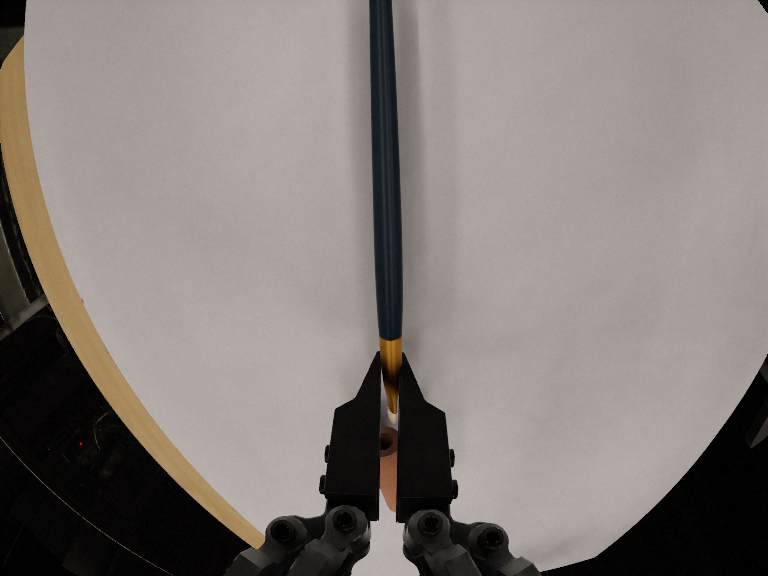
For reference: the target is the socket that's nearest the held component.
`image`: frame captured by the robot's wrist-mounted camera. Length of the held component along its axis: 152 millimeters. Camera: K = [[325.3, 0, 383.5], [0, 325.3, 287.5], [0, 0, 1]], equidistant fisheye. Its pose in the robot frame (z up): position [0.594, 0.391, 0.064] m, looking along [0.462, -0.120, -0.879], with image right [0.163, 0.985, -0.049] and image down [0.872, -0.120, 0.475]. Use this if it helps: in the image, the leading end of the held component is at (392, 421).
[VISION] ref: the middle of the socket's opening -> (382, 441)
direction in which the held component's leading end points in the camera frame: [0.03, 0.89, 0.46]
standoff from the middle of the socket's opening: 2 mm
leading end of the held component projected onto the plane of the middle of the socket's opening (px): (393, 425)
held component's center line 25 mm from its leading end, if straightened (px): (382, 378)
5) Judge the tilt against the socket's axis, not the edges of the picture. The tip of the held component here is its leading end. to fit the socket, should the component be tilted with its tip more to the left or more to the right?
right
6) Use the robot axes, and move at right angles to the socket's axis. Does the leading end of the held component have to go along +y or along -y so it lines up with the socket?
-y
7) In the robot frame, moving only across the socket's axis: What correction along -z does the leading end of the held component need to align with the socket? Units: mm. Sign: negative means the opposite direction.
-8
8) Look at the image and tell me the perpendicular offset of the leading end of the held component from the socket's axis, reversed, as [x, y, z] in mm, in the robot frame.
[0.0, -4.1, 7.8]
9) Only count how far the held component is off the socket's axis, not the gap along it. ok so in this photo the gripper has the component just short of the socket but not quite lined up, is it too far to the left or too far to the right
too far to the right
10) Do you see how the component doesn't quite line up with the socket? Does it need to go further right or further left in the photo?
It needs to go further left.
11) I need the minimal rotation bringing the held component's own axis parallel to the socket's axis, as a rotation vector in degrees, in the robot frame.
[0, 1, 8]
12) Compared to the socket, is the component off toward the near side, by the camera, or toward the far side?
Toward the far side, 7 mm.
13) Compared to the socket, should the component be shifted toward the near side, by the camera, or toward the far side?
Toward the near side, 7 mm.
